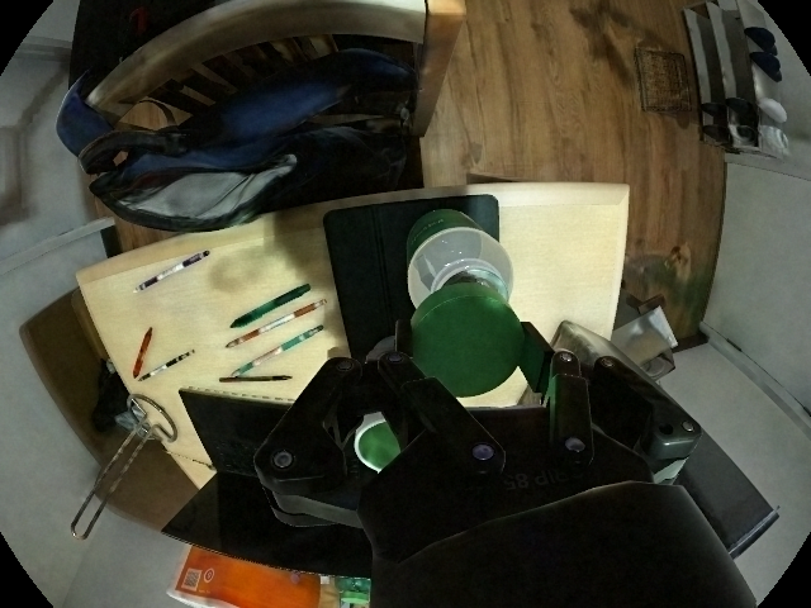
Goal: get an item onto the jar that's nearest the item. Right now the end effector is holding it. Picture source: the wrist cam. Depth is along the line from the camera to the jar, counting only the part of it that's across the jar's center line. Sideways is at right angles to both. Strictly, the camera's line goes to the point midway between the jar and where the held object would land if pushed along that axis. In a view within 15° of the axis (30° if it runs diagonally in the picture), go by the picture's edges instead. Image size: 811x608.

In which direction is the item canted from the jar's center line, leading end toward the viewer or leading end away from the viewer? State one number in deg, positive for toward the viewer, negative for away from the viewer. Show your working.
Leading end at (463, 334)
10 mm back along its center line: (466, 343)
If it were straight, that would be at (466, 344)
The difference has a component of 1.0 px toward the viewer
At about 1.58 px/mm, that's 1.0 / 1.58 = 0.6 mm
Its tail end leans asin(0.6 / 10) = 3° that way, so its leading end points away from the viewer
Answer: -3

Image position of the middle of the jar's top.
(473, 305)

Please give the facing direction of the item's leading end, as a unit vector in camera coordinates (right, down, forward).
[0.01, -0.37, 0.93]

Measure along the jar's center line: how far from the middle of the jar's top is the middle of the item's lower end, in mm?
32.8 mm

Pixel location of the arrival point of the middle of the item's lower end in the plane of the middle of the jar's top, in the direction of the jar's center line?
(454, 308)

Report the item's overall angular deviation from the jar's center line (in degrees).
4
